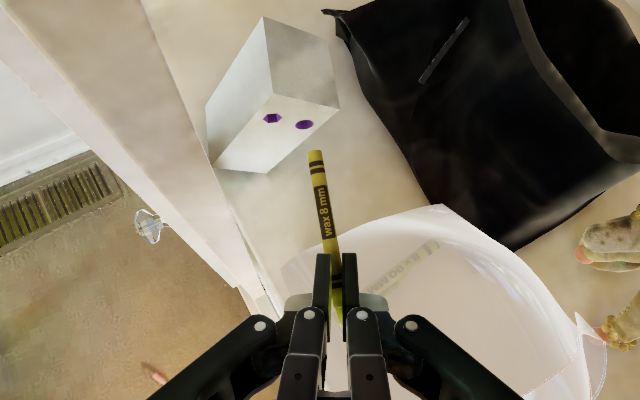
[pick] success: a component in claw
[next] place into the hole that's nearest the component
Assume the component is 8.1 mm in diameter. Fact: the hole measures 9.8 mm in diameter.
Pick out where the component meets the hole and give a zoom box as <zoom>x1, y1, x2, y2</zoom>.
<zoom>250, 110, 350, 210</zoom>
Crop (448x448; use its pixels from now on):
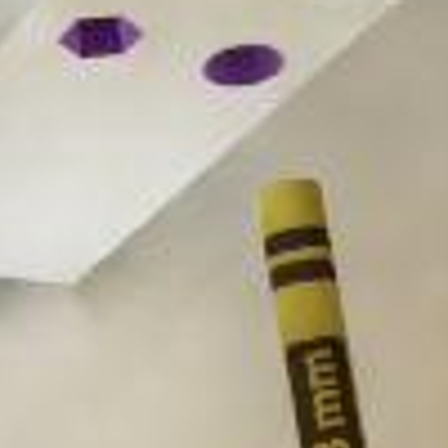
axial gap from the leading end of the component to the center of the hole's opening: 16.9 mm
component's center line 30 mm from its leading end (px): (329, 429)
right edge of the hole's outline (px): (282, 59)
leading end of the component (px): (287, 188)
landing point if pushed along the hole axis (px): (266, 65)
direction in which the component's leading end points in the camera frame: [-0.17, -0.97, 0.17]
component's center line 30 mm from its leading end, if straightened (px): (325, 421)
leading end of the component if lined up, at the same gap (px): (263, 189)

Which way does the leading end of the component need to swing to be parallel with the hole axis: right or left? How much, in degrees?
right, 0.7°

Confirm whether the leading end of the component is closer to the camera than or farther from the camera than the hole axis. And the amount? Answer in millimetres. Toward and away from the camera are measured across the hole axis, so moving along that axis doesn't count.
farther, 0.7 mm
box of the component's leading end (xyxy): [254, 176, 320, 198]
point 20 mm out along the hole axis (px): (267, 212)

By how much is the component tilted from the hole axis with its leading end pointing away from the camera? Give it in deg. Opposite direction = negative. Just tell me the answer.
-8.5

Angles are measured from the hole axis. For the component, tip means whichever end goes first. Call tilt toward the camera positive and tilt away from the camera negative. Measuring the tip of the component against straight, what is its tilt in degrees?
+8.5°
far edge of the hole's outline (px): (247, 85)
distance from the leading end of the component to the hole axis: 2.9 mm
